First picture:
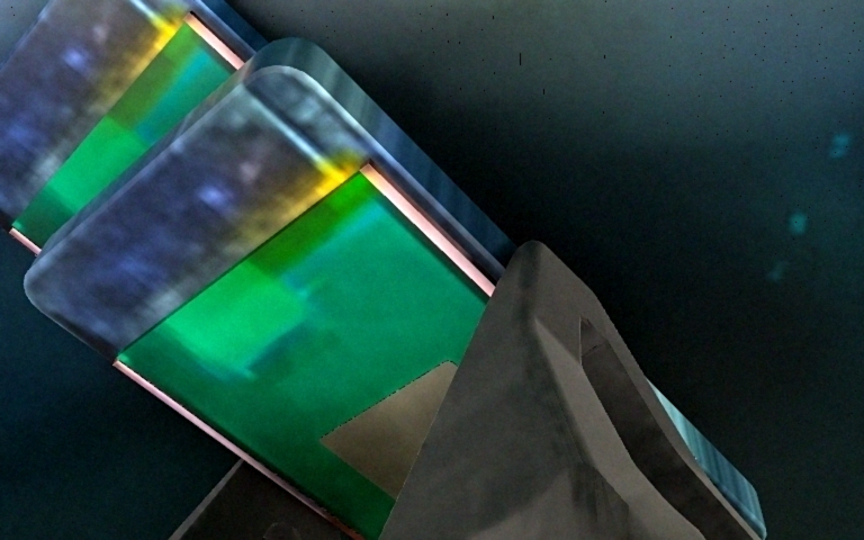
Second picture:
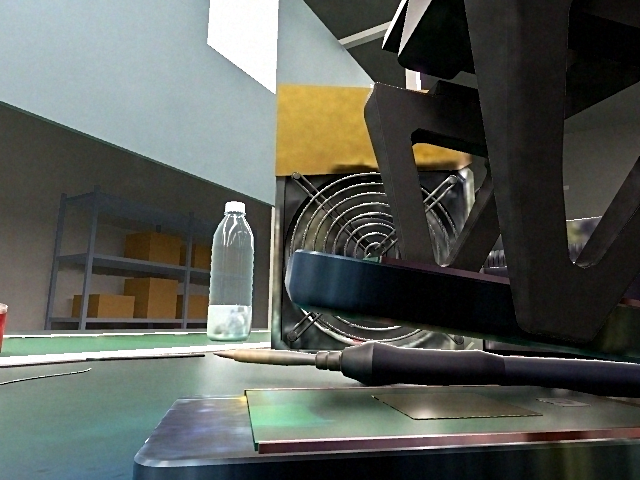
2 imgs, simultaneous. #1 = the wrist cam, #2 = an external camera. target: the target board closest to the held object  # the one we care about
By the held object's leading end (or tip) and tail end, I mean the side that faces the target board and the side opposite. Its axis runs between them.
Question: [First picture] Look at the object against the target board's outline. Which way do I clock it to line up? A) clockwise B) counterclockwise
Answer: B
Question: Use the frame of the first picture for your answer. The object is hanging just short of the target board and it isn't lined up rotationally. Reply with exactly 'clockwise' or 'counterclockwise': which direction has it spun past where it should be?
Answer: clockwise
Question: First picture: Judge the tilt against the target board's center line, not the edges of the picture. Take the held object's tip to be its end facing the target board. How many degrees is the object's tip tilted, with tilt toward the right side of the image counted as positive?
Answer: -3°
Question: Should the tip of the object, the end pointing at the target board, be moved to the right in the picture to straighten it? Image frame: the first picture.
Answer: Yes
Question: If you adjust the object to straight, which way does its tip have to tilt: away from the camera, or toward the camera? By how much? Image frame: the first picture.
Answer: Away from the camera, 10 degrees
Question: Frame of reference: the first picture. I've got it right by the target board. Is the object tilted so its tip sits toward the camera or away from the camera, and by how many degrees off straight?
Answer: Tip toward the camera, 10°
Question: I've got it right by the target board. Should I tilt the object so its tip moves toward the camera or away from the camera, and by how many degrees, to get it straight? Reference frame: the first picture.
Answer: Tip away from the camera, 10°
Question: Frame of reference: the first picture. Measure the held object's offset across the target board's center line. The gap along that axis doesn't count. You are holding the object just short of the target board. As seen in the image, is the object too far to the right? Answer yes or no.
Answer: Yes
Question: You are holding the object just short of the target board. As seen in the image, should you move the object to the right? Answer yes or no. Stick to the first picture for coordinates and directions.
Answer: No
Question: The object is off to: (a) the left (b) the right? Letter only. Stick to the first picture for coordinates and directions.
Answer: b
